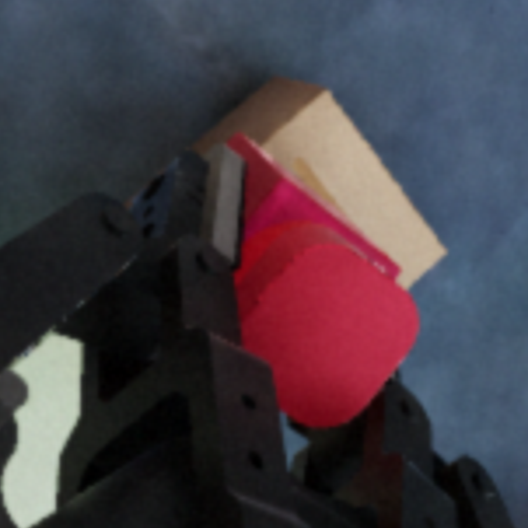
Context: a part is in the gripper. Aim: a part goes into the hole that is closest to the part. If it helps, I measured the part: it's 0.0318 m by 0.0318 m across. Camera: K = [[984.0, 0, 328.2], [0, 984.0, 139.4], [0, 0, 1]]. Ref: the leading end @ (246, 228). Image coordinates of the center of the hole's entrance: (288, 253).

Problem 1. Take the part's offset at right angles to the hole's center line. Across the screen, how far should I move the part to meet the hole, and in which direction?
11.9 mm to the right
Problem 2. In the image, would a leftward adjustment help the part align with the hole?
No
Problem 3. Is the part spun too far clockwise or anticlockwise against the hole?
anticlockwise
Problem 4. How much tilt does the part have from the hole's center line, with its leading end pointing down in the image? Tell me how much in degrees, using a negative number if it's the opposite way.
-5
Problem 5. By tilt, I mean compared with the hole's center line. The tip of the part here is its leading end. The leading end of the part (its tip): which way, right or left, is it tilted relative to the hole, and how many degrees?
Right, 4°
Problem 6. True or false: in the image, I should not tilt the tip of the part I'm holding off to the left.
False
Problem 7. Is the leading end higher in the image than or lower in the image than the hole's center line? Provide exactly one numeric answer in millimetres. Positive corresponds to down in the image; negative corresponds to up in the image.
-8.2
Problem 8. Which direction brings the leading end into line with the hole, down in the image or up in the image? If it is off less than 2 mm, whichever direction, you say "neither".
Down
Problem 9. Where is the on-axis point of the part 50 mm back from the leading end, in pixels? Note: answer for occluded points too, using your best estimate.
(311, 317)
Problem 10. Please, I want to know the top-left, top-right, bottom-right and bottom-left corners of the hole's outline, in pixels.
(192, 250), (300, 155), (378, 256), (277, 349)
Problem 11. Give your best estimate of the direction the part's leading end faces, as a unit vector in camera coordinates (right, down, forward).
[-0.30, -0.23, 0.93]
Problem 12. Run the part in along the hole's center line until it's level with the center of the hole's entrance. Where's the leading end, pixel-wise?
(239, 223)
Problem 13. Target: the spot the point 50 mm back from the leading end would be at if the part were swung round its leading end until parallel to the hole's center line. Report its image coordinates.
(329, 290)
